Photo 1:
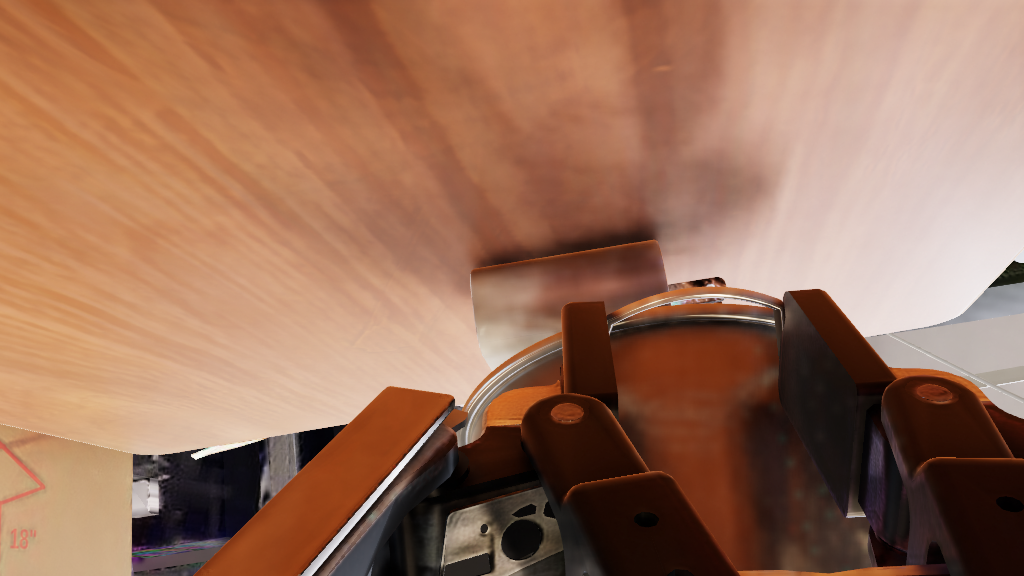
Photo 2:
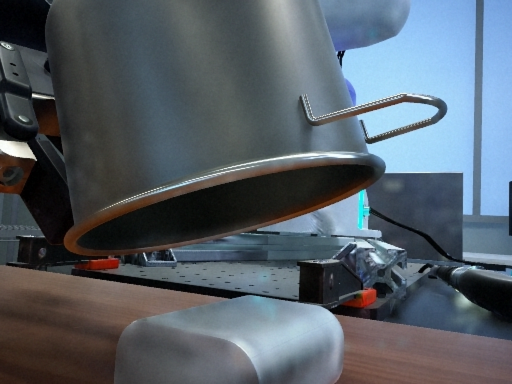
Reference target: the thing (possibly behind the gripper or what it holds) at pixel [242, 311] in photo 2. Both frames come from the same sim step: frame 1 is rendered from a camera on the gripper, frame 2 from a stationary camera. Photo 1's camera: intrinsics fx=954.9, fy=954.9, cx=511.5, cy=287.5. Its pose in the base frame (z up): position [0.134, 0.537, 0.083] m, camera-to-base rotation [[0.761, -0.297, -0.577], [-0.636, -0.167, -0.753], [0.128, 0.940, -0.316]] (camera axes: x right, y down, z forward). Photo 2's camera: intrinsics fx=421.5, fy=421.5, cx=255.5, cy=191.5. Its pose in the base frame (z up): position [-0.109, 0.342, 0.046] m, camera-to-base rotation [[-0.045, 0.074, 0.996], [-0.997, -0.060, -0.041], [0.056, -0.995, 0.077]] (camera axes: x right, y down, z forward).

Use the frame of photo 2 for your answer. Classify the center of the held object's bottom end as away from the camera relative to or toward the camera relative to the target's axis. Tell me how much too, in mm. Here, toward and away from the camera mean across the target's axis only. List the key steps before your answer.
Photo 2: leading end at [231, 218], target at [242, 311]
Photo 1: leading end at [664, 425], target at [579, 354]
Let g be the gap along the axis, d the offset away from photo 2's camera, and s the offset to the right in photo 2
s ≈ -4.7 mm
In photo 2 it looks 28.1 mm out along the axis: 0.98 g + 0.2 d = 28.1
In photo 1 it looks 17.0 mm across the axis (right is positive): 0.83 d + 0.55 s = 17.0
Solving: g = 23.9 mm, d = 23.6 mm
Final answer: Away, 23.6 mm

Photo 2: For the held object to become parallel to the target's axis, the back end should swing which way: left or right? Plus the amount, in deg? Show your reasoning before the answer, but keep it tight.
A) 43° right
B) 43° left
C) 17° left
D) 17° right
Leading end at [231, 218]
50 mm back along its center line: [197, 76]
If it were straight, that would be at [240, 64]
The difference has a component of 43.9 px left
At about 3.02 px/mm, that's 43.9 / 3.02 = 14.5 mm
Its back end leans asin(14.5 / 50) = 17° that way, so its leading end points right
Final answer: D

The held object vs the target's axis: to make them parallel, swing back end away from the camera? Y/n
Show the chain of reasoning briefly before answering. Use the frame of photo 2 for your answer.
If it were straight, the held object would be seen about 91° from end-on
It's seen about 99° from end-on
Its back end leans 99 - 91 = 8° away from the camera, so its leading end points toward the camera
Final answer: No
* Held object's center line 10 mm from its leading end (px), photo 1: [671, 465]
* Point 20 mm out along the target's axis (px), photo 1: [591, 431]
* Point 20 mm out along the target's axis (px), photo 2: [246, 233]
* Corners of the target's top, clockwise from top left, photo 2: [129, 316], [242, 293], [331, 307], [241, 342]
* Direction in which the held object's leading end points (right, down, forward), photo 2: [0.24, 0.95, -0.20]
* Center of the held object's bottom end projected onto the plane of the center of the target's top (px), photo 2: [226, 295]
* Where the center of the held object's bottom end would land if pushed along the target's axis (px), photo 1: [647, 327]

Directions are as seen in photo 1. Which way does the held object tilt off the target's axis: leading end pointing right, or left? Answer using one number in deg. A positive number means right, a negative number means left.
2
